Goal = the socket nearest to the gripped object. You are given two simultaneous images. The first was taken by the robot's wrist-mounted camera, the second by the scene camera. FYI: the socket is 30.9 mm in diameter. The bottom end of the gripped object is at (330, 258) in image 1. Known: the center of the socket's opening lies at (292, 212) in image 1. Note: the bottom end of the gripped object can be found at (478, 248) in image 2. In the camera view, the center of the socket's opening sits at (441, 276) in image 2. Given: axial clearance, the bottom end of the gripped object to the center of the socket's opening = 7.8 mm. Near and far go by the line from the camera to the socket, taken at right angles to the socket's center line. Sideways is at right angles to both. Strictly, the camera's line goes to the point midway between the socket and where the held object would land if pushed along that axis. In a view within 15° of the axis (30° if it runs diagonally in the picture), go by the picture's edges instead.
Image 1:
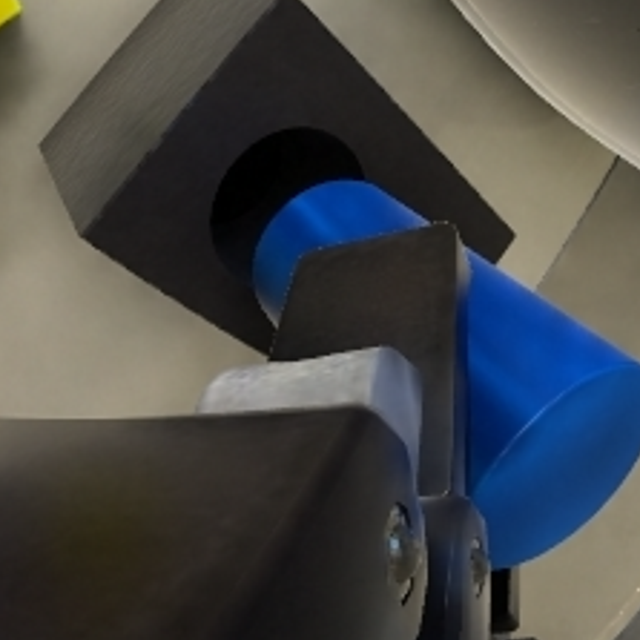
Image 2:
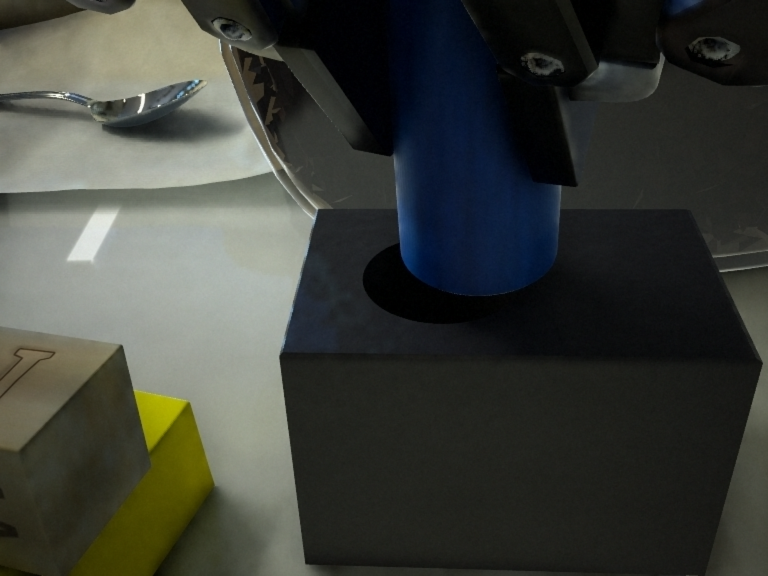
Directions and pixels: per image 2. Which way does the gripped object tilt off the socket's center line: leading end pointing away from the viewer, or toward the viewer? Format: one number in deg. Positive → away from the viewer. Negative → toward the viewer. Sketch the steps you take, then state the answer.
Leading end at (478, 248)
30 mm back along its center line: (477, 101)
If it were straight, that would be at (483, 96)
The difference has a component of 5.0 px toward the viewer
At about 2.29 px/mm, that's 5.0 / 2.29 = 2.2 mm
Its tail end leans asin(2.2 / 30) = 4° that way, so its leading end points away from the viewer
=> 4

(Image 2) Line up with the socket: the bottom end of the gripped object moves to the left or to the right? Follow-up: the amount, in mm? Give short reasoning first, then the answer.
Leading end at (478, 248), socket at (441, 276)
Gap along the axis ≈ 7.8 mm
Pushed straight in, it lands at (476, 283)
Its miss has a component of 35.6 px to the right
Scale that way ≈ 5.18 px/mm
Offset = 35.6 / 5.18 = 6.9 mm
=> left, 6.9 mm

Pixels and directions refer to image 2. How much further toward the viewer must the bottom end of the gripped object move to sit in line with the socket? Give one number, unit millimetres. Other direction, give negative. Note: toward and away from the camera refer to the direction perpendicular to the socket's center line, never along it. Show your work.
Image 2: leading end at (478, 248), socket at (441, 276)
Image 1: leading end at (330, 258), socket at (292, 212)
Let g be the gap along the axis, d the offset away from image 2's camera, and s the offset to the right in image 2
s ≈ 6.9 mm
In image 2 it looks 5.3 mm out along the axis: 0.83 g + 0.55 d - 0.01 s = 5.3
In image 1 it looks 2.5 mm across the axis (down is positive): -1.0 d + 0.07 s = 2.5
Solving: g = 7.8 mm, d = -2.0 mm
=> -2.0

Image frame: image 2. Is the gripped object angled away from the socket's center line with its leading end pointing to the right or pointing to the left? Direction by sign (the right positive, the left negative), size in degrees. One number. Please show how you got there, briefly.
Leading end at (478, 248)
30 mm back along its center line: (477, 101)
If it were straight, that would be at (483, 96)
The difference has a component of 5.6 px to the left
At about 6.02 px/mm, that's 5.6 / 6.02 = 0.9 mm
Its tail end leans asin(0.9 / 30) = 2° that way, so its leading end points to the right
=> 2

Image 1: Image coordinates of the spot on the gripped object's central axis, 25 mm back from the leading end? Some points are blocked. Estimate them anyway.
(407, 330)

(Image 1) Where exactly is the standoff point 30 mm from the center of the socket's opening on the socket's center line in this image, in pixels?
(390, 282)

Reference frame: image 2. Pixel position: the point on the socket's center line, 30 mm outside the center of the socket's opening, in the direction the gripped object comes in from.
(442, 134)

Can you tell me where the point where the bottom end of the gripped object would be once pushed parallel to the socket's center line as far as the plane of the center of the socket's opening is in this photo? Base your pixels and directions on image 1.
(309, 241)
